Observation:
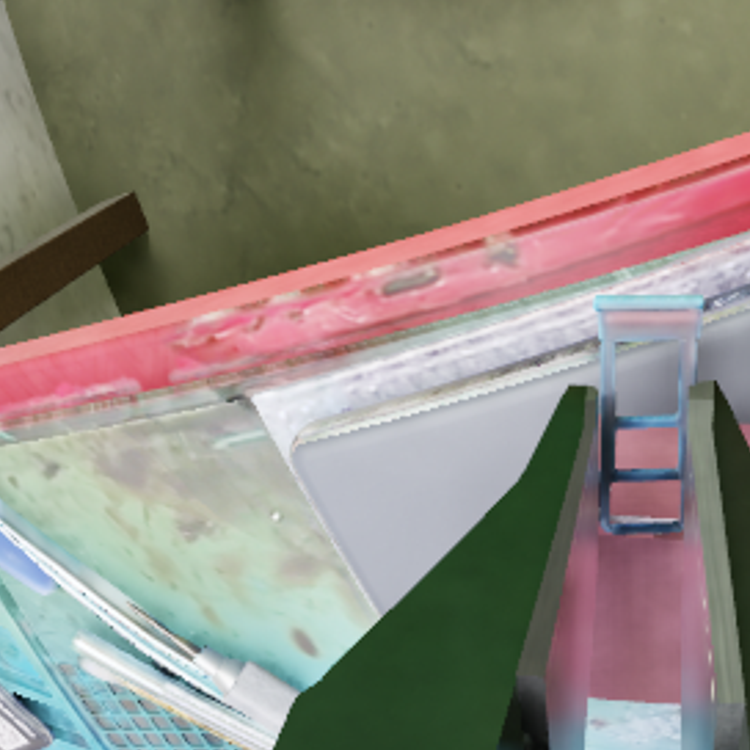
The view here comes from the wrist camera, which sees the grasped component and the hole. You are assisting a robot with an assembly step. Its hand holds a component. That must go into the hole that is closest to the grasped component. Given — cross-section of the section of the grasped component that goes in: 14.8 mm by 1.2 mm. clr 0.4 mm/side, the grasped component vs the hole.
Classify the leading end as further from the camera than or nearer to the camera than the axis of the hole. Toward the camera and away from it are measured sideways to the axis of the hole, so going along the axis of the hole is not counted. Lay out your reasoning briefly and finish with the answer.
Leading end at (643, 532), hole at (652, 521)
Gap along the axis ≈ 2.9 mm
Pushed straight in, it lands at (642, 546)
Its miss has a component of 25.5 px nearer to the camera
Scale that way ≈ 3.38 px/mm
Offset = 25.5 / 3.38 = 7.5 mm
So: nearer
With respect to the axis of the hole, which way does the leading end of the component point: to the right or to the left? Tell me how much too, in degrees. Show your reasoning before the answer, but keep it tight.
Leading end at (643, 532)
30 mm back along its center line: (647, 370)
If it were straight, that would be at (660, 375)
The difference has a component of 13.0 px to the left
At about 6.55 px/mm, that's 13.0 / 6.55 = 2.0 mm
Its tail end leans asin(2.0 / 30) = 4° that way, so its leading end points to the right
So: right, 4 degrees
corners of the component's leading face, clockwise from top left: (600, 530), (686, 530), (687, 534), (600, 534)
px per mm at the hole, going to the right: 5.8
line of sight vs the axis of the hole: 55 degrees
